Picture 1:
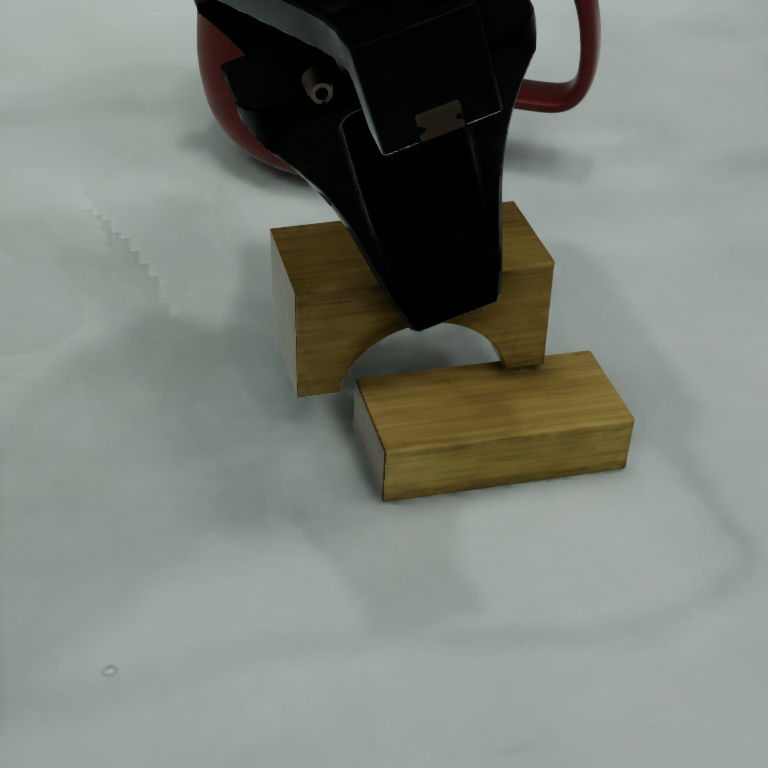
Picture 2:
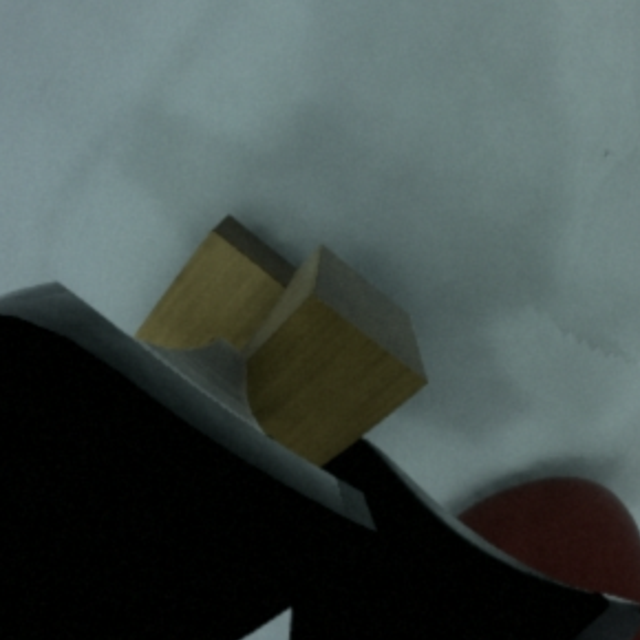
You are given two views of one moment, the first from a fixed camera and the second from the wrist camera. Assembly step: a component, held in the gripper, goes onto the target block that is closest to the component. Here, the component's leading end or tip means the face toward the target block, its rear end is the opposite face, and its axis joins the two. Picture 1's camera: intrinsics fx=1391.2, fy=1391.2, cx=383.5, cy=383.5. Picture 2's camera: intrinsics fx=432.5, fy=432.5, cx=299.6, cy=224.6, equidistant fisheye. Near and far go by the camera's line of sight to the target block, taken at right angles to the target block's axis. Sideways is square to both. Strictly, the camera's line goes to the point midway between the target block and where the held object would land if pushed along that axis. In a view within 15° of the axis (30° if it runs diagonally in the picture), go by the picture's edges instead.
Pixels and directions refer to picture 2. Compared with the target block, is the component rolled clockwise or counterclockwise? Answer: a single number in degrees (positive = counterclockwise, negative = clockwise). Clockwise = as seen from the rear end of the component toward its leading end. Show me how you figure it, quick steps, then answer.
Across its leading end, its midline runs from (246, 325) to (333, 388)
Matched to the target block, that would run from (246, 325) to (333, 388)
So it's rolled about 0°
Final answer: 0
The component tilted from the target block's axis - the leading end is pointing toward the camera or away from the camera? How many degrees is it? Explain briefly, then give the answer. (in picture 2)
Leading end at (291, 358)
20 mm back along its center line: (280, 407)
If it were straight, that would be at (278, 408)
The difference has a component of 1.5 px toward the camera
At about 3.36 px/mm, that's 1.5 / 3.36 = 0.4 mm
Its rear end leans asin(0.4 / 20) = 1° that way, so its leading end points away from the camera
Final answer: 1 degree away
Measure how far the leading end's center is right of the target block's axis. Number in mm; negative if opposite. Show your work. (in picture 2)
Leading end at (291, 358), target block at (194, 338)
Gap along the axis ≈ 0.9 mm
Pushed straight on, it lands at (291, 356)
Its miss has a component of 96.2 px right
Scale that way ≈ 3.81 px/mm
Offset = 96.2 / 3.81 = 25.2 mm
Final answer: 25.2
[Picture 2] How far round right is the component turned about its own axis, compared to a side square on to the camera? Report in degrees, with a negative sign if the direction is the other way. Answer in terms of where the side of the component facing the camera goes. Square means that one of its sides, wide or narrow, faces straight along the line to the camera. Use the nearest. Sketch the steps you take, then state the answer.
Across its leading end, its midline runs from (246, 325) to (333, 388)
Square to the camera, that would run from (236, 345) to (346, 369)
So it's rolled about 28° right
Final answer: 28
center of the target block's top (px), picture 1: (493, 397)
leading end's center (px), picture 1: (406, 345)
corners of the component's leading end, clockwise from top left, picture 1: (272, 327), (504, 297), (544, 364), (297, 399)
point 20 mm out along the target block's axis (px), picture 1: (502, 324)
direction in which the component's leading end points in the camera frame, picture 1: [-0.02, 0.80, 0.60]
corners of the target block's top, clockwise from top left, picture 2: (211, 227), (303, 300), (184, 420), (111, 365)
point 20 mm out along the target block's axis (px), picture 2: (167, 382)
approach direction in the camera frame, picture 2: [0.12, -0.29, 0.95]
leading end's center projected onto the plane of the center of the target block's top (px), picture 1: (406, 348)
